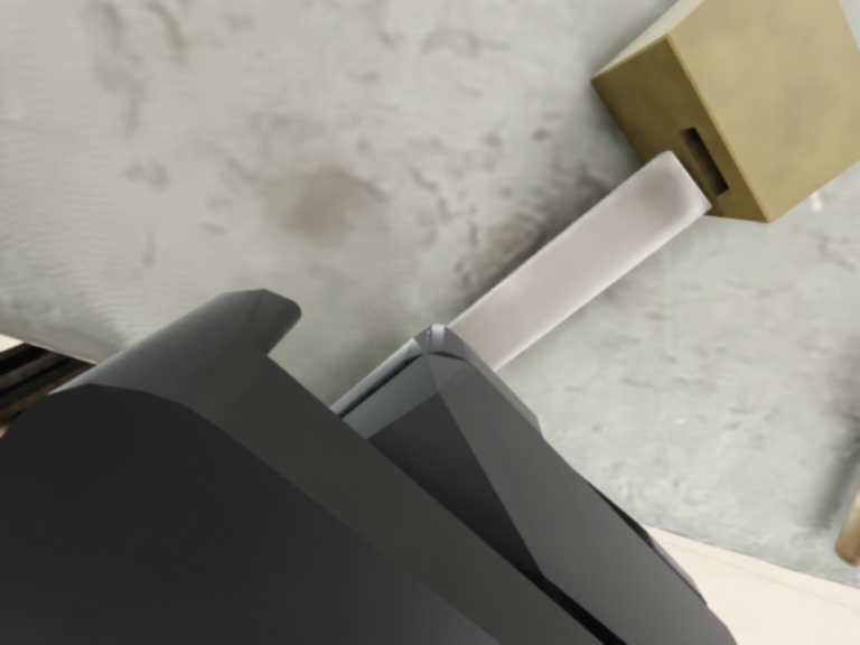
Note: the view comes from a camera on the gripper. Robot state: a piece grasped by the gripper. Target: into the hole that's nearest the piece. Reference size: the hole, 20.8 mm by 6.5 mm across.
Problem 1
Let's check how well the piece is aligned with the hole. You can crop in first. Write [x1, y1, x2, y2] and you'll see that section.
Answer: [460, 90, 800, 430]
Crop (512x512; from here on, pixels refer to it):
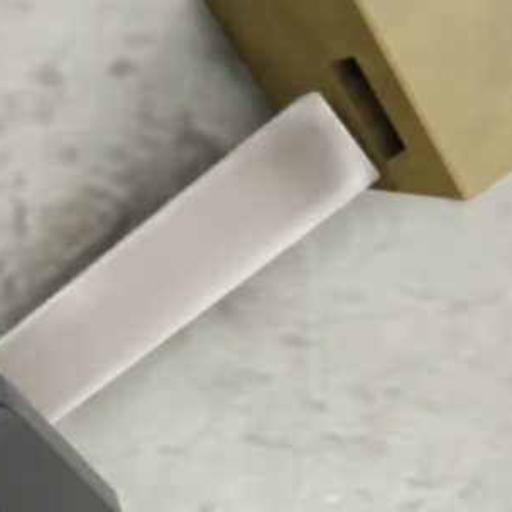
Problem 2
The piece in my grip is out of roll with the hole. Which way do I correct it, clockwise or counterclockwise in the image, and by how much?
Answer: Clockwise, by 8°.
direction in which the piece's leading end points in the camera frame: [0.73, -0.62, -0.28]
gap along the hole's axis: 1.3 mm
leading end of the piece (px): [344, 133]
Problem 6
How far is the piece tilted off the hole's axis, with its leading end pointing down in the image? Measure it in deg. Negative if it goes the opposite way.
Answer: 0
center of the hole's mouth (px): [372, 113]
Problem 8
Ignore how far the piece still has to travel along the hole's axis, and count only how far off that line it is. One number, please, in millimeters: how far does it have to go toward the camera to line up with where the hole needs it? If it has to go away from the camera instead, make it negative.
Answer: +8.0 mm
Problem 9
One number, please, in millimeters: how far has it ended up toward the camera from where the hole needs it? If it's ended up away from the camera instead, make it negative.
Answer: -8.0 mm
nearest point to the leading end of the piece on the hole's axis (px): [364, 119]
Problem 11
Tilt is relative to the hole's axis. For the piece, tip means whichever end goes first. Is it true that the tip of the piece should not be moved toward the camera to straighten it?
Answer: Yes
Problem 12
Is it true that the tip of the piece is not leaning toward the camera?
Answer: No
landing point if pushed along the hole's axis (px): [350, 128]
